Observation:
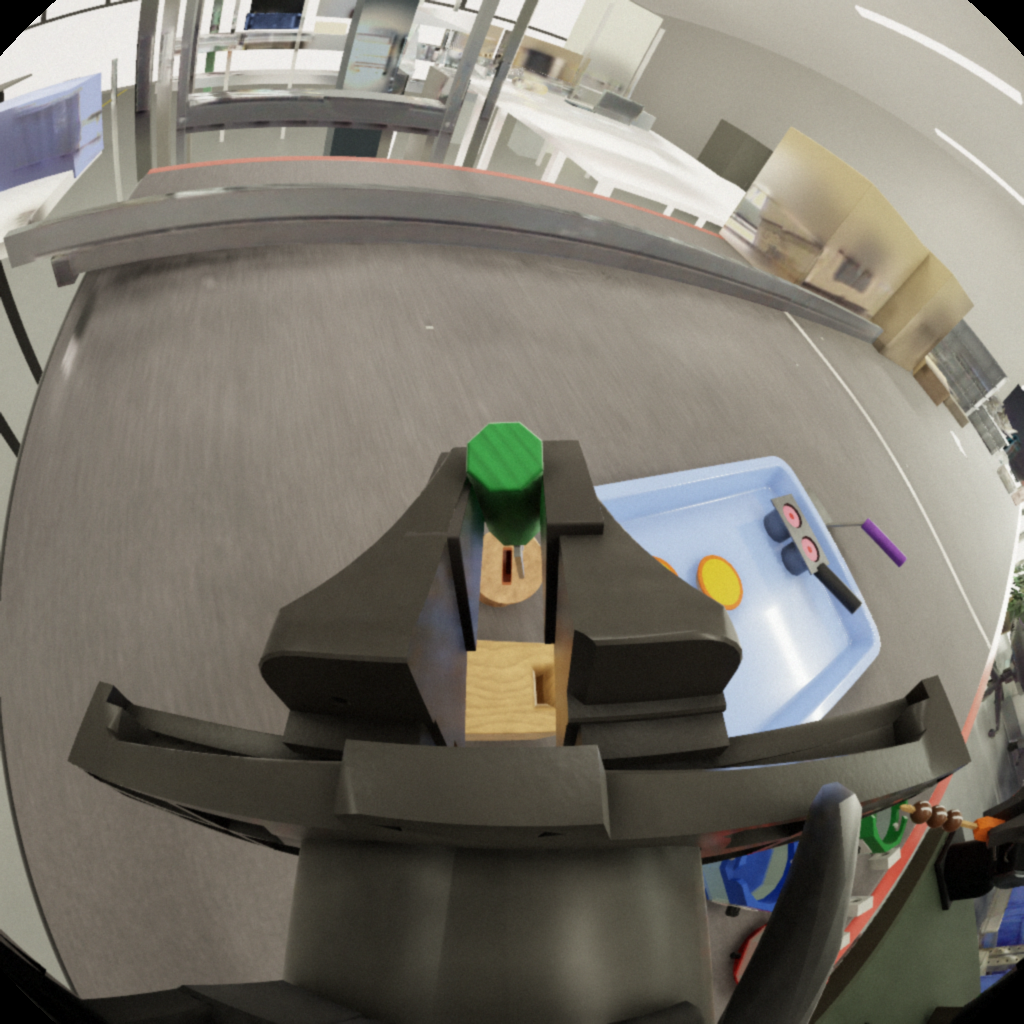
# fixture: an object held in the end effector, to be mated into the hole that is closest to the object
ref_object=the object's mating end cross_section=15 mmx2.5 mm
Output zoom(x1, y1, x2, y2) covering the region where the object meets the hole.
zoom(450, 490, 570, 610)
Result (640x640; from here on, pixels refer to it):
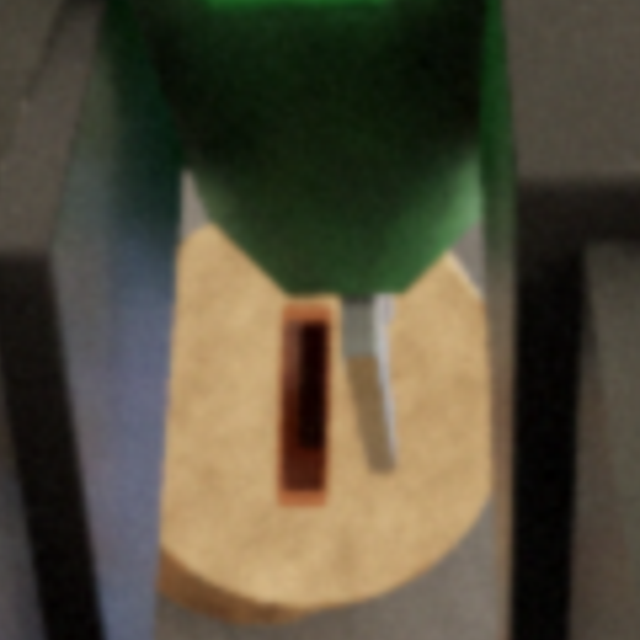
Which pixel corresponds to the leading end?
[381, 387]
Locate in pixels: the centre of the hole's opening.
[304, 406]
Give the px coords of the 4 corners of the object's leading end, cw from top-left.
[365, 302], [394, 301], [397, 473], [367, 473]
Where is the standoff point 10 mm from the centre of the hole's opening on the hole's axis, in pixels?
[300, 416]
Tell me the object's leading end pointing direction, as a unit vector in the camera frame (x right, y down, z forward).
[0.05, 0.28, 0.96]
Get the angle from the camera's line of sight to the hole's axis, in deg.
6 degrees
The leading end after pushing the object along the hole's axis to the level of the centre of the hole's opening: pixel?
[384, 361]
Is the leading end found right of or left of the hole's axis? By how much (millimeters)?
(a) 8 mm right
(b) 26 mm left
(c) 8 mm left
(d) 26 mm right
a
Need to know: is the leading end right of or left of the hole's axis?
right
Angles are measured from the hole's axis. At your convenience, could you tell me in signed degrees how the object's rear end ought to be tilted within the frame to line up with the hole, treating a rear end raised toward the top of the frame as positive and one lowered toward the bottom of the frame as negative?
-15°
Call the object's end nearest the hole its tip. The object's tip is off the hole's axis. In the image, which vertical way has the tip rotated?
Down
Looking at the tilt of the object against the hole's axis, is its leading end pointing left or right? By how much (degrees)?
right, 1 degree
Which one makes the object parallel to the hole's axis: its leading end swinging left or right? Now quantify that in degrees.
left, 1 degree
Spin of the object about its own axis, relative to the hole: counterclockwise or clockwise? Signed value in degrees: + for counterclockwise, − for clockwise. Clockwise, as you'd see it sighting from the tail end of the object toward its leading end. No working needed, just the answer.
3
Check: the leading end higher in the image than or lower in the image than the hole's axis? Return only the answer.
higher
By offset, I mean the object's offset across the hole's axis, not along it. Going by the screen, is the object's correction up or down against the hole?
The correction is down on the screen.
